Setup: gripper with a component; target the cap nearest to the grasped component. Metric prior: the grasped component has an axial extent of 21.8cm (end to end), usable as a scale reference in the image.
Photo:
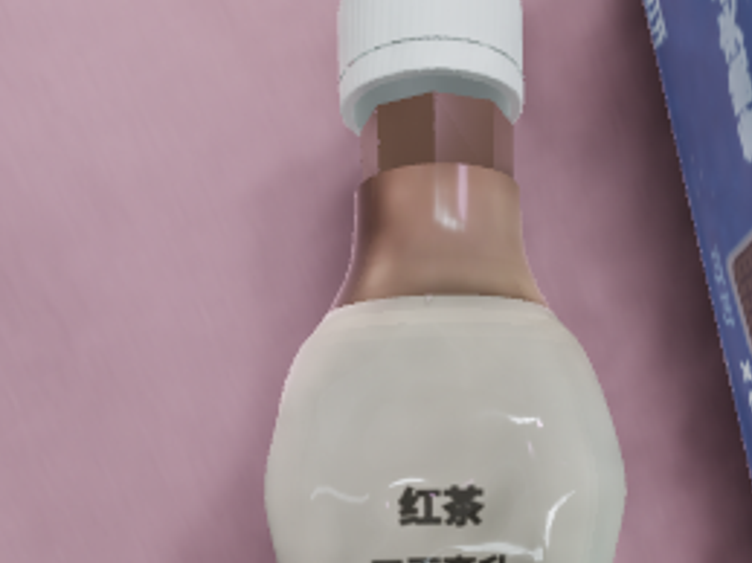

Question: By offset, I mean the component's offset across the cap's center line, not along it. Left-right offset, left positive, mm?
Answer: -0.9 mm

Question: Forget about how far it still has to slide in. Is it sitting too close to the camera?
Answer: Yes

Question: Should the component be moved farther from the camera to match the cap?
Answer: Yes
